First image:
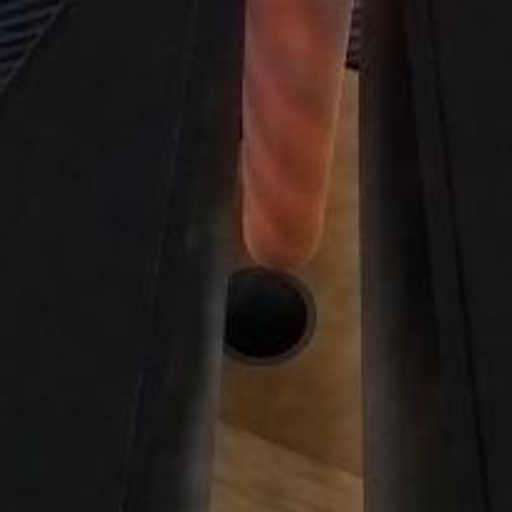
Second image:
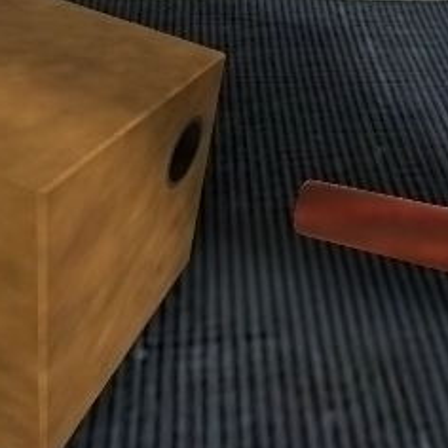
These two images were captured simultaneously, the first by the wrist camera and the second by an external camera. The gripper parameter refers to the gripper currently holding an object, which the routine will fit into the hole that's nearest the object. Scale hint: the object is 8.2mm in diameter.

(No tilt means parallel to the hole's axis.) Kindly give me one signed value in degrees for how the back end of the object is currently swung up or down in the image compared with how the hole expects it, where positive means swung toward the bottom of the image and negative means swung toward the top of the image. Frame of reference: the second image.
-7°
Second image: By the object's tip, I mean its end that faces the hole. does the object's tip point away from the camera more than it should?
yes
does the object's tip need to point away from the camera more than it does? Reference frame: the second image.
no
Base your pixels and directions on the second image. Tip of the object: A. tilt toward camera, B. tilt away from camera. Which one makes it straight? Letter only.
A
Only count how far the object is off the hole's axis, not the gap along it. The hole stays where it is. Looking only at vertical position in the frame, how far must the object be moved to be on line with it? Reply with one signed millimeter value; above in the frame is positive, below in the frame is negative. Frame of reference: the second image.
+1.4 mm
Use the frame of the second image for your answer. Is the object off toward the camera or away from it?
toward
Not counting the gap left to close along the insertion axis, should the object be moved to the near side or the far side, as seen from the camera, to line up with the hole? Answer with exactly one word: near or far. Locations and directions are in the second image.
far
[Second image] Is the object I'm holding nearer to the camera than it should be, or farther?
It's nearer than it should be.
